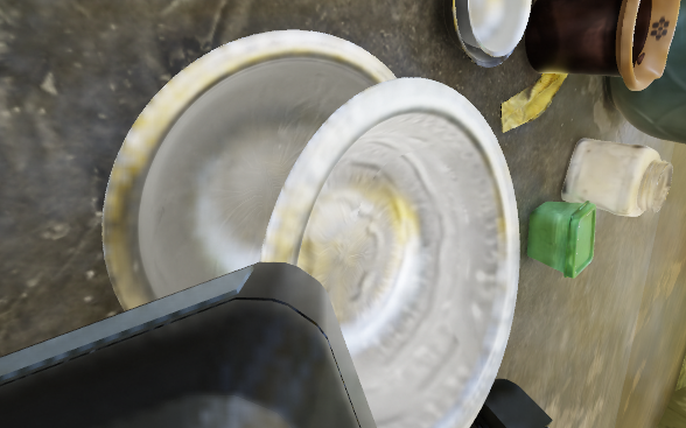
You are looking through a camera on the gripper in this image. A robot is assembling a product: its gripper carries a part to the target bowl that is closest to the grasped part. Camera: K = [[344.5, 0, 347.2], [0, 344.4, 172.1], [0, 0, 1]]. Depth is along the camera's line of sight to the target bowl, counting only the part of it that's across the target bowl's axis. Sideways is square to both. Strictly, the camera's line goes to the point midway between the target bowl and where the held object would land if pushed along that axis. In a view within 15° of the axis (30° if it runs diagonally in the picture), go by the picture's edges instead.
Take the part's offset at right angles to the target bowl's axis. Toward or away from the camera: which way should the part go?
Toward the camera
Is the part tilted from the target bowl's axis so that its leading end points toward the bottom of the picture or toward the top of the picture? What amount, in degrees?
14° down
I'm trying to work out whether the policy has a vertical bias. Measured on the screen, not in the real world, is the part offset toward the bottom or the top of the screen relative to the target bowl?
Bottom
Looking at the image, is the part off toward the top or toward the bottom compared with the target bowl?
It's off toward the bottom of the image.
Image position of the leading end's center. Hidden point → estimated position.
[344, 252]
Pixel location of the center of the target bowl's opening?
[312, 213]
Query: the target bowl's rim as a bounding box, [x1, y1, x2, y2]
[133, 53, 419, 355]
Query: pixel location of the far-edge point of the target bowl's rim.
[393, 269]
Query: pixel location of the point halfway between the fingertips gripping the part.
[291, 342]
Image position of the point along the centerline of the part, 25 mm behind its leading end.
[374, 259]
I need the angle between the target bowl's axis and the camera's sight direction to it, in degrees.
36
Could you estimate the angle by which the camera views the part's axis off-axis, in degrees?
42
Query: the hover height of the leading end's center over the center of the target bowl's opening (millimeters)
32.9
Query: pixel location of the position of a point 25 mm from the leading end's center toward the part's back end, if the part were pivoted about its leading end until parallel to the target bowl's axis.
[371, 270]
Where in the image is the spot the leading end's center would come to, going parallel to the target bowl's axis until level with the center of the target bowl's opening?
[316, 232]
